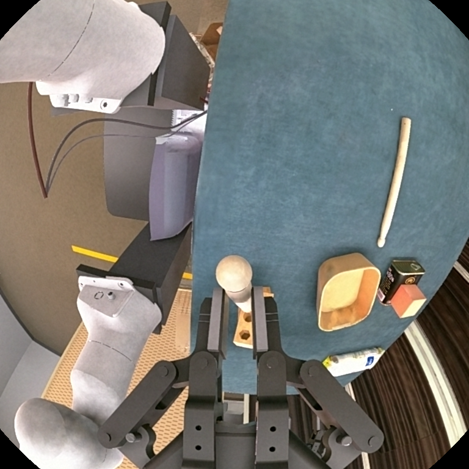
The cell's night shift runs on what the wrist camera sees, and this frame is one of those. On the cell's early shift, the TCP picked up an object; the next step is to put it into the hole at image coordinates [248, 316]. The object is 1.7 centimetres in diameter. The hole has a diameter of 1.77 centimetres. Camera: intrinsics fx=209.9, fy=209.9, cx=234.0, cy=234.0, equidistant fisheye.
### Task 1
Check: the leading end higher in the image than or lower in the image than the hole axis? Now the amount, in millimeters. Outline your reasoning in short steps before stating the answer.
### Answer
Leading end at (246, 306), hole at (248, 316)
Gap along the axis ≈ 21.6 mm
Pushed straight in, it lands at (247, 310)
Its miss has a component of 6.5 px up in the image
Scale that way ≈ 0.63 px/mm
Offset = 6.5 / 0.63 = 10.3 mm
Answer: higher, 10.3 mm
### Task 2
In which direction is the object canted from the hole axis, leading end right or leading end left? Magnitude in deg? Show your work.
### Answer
Leading end at (246, 306)
50 mm back along its center line: (245, 303)
If it were straight, that would be at (244, 294)
The difference has a component of 0.9 px right
At about 0.83 px/mm, that's 0.9 / 0.83 = 1.1 mm
Its tail end leans asin(1.1 / 50) = 1° that way, so its leading end points left
Answer: left, 1 degree
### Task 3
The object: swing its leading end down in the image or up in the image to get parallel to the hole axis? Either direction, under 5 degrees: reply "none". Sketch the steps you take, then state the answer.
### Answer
Leading end at (246, 306)
50 mm back along its center line: (245, 303)
If it were straight, that would be at (244, 294)
The difference has a component of 8.8 px down in the image
At about 0.78 px/mm, that's 8.8 / 0.78 = 11.3 mm
Its tail end leans asin(11.3 / 50) = 13° that way, so its leading end points up in the image
Answer: down
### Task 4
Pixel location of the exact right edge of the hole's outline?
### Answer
(254, 316)
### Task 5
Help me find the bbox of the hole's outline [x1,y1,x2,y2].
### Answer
[243, 311, 254, 322]
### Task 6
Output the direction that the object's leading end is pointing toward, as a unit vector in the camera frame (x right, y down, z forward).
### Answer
[0.08, 0.39, 0.92]
